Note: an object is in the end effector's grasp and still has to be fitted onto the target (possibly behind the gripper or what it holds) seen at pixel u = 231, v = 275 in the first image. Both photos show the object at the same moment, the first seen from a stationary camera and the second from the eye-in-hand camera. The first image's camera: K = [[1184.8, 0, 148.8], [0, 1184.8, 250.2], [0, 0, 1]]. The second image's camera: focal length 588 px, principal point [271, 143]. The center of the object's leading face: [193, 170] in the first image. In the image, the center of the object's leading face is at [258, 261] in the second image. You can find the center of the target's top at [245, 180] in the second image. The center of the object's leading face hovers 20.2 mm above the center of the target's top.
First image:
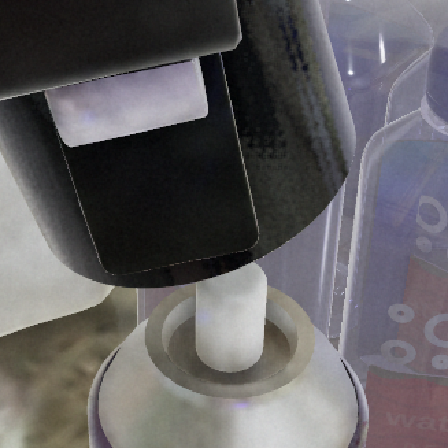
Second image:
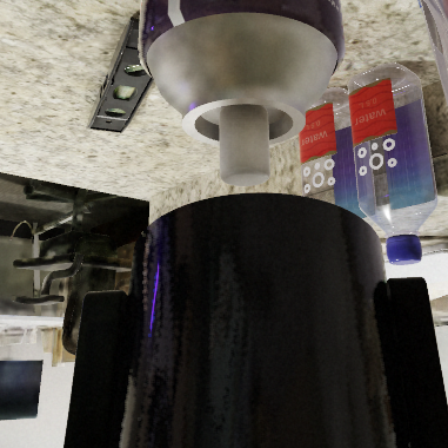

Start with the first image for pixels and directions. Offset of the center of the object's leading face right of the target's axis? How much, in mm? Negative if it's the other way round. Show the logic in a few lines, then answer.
Leading end at [193, 170], target at [231, 275]
Gap along the axis ≈ 20.2 mm
Pushed straight on, it lands at [193, 266]
Its miss has a component of 38.8 px left
Scale that way ≈ 5.92 px/mm
Offset = 38.8 / 5.92 = 6.6 mm
Answer: -6.6
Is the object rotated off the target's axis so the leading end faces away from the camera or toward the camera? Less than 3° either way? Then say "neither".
neither
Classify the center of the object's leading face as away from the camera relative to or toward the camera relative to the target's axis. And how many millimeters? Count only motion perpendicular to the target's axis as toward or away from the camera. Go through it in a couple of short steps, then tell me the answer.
The first image: leading end at [193, 170], target at [231, 275]
The second image: leading end at [258, 261], target at [245, 180]
Let g be the gap along the axis, d the offset away from the first image's camera, and s the offset to the right in the first image
s ≈ -6.6 mm
In the first image it looks 16.5 mm out along the axis: 0.75 g + 0.67 d + 0.01 s = 16.5
In the second image it looks 2.5 mm across the axis (right is positive): 1.0 d - 0.04 s = 2.5
Solving: g = 20.1 mm, d = 2.2 mm
Answer: Away, 2.2 mm
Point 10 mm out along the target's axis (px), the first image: [233, 229]
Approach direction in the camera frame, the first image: [0.02, 0.76, 0.65]
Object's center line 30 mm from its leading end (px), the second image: [260, 412]
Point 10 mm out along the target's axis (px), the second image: [246, 222]
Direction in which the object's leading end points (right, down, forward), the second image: [-0.02, -0.78, 0.63]
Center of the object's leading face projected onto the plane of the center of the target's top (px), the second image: [256, 171]
